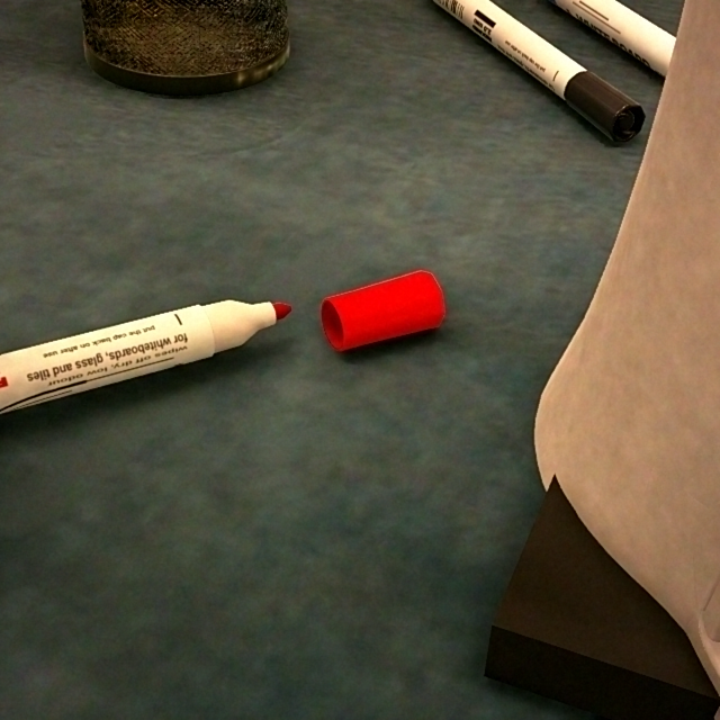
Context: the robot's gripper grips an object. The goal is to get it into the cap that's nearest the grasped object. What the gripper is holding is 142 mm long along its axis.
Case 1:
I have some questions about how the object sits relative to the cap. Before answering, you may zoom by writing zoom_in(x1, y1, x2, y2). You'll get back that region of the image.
zoom_in(180, 200, 370, 390)
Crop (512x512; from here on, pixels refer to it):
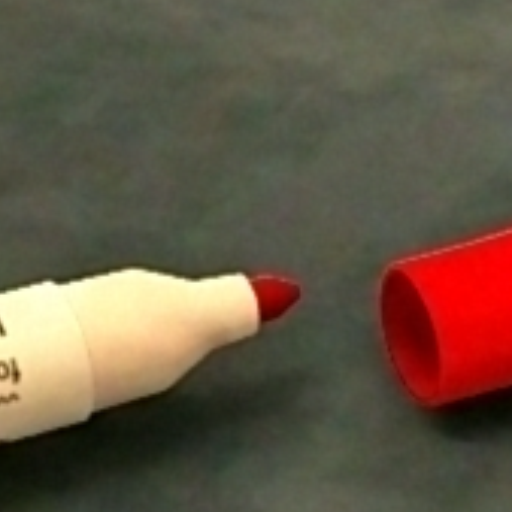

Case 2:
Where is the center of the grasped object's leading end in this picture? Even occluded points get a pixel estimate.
(297, 290)

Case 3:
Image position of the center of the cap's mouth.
(410, 335)

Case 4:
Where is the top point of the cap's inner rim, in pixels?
(393, 273)

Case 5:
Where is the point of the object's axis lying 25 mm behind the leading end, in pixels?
(76, 348)

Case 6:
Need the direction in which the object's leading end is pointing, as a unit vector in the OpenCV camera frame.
[0.88, -0.25, 0.41]

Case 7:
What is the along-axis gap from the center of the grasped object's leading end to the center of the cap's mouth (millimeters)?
8.5 mm

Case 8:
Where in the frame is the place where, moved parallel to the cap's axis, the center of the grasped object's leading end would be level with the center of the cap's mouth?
(370, 271)

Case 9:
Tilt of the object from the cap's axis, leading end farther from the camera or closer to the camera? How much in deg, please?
Farther, 2°

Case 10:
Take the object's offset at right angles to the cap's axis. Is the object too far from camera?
Yes

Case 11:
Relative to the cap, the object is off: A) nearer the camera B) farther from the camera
B
